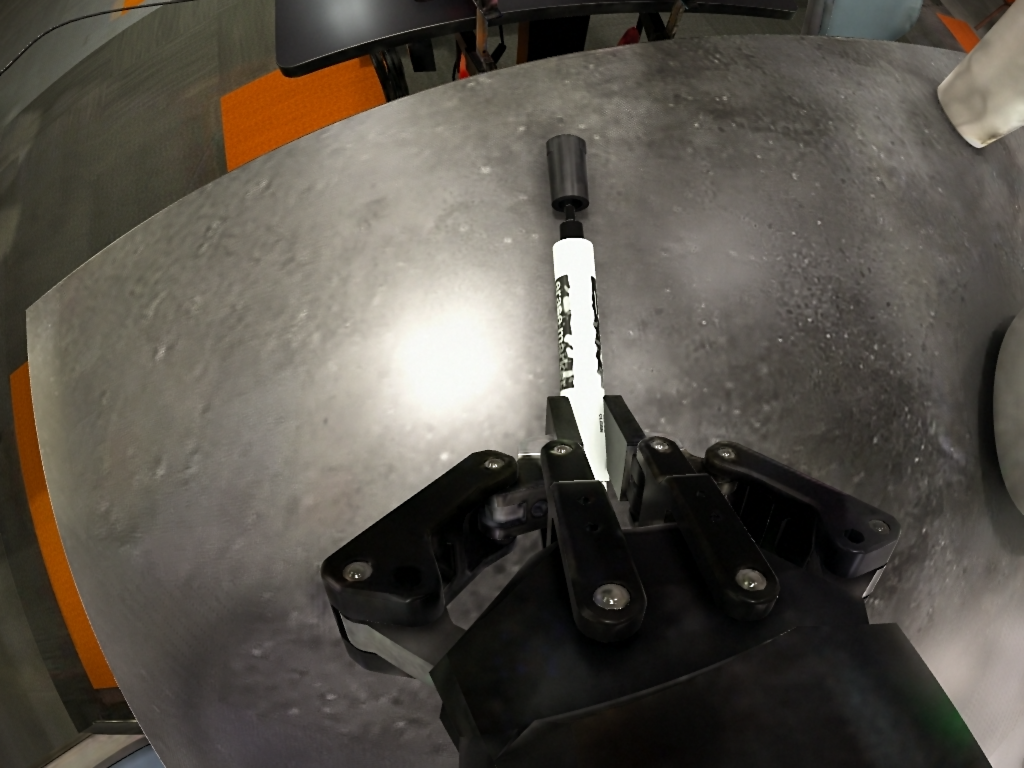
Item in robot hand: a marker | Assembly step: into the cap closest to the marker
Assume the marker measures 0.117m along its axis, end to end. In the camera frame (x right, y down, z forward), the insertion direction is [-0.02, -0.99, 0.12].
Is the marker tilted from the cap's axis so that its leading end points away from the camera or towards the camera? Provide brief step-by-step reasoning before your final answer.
If it were straight, the marker would be seen about 62° from end-on
It's seen about 57° from end-on
Its rear end leans 62 - 57 = 5° towards the camera, so its leading end points away from the camera
Final answer: away
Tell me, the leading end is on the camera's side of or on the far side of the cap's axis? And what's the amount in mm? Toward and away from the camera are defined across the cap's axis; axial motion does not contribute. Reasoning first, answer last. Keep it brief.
Leading end at (569, 203), cap at (570, 204)
Gap along the axis ≈ 2.5 mm
Pushed straight in, it lands at (568, 198)
Its miss has a component of 5.7 px towards the camera
Scale that way ≈ 1.1 px/mm
Offset = 5.7 / 1.1 = 5.2 mm
Final answer: 5.2 mm to the camera's side
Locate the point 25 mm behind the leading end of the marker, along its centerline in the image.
(573, 256)
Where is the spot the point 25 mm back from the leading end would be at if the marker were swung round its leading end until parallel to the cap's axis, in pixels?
(573, 258)
